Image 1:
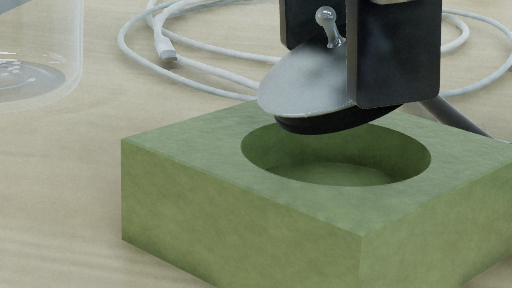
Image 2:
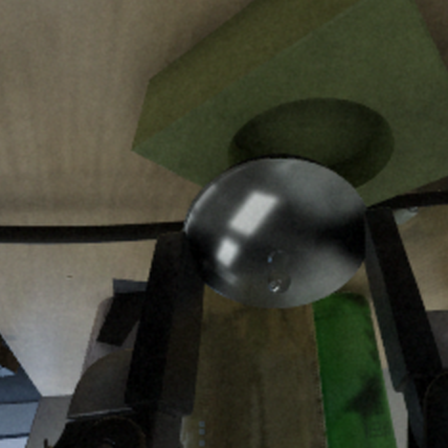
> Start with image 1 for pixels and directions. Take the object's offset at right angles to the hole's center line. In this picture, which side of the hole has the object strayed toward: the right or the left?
It has strayed toward the right.
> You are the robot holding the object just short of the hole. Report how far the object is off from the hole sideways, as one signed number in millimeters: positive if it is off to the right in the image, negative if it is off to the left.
+3.9 mm
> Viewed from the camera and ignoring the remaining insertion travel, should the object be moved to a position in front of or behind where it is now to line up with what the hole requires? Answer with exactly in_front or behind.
behind
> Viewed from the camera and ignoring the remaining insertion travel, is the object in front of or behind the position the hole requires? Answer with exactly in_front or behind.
in_front
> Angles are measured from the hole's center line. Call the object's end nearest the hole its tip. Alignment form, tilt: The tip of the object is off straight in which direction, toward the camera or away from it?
The tip is off straight by 10° away from the camera.
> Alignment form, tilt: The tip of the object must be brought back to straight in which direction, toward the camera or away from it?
The tip must be brought back 10° toward the camera.
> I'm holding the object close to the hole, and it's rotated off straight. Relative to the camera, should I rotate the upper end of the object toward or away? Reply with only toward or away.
away
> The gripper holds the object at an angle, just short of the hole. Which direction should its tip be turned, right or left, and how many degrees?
Left, 24 degrees
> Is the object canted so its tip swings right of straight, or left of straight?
Right
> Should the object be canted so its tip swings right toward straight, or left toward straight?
Left
